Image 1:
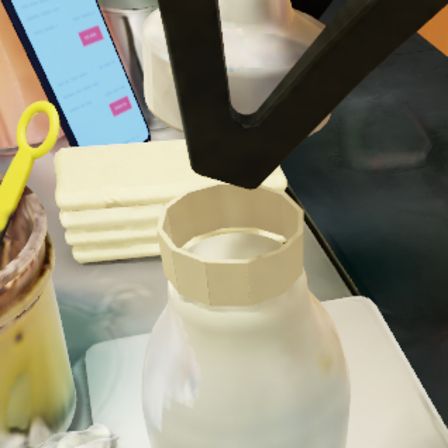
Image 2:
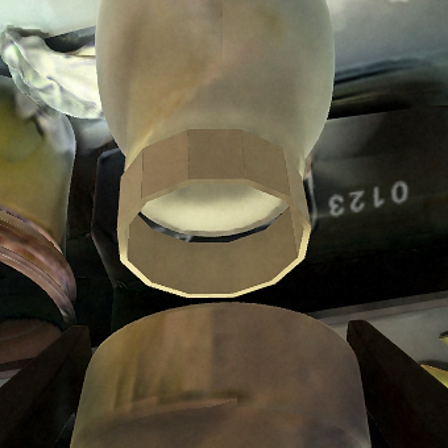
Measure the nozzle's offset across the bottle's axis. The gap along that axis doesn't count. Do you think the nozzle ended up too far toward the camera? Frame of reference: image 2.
Yes
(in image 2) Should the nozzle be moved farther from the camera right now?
Yes
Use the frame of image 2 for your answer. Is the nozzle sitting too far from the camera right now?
No
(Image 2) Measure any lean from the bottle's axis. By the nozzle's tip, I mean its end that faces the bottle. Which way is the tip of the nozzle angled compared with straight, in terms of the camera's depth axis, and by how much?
Away from the camera, 5°
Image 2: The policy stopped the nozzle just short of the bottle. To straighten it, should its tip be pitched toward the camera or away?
Its tip should be pitched toward the camera.
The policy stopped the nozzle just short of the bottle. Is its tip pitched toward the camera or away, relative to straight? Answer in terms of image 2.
Its tip is pitched away from the camera.
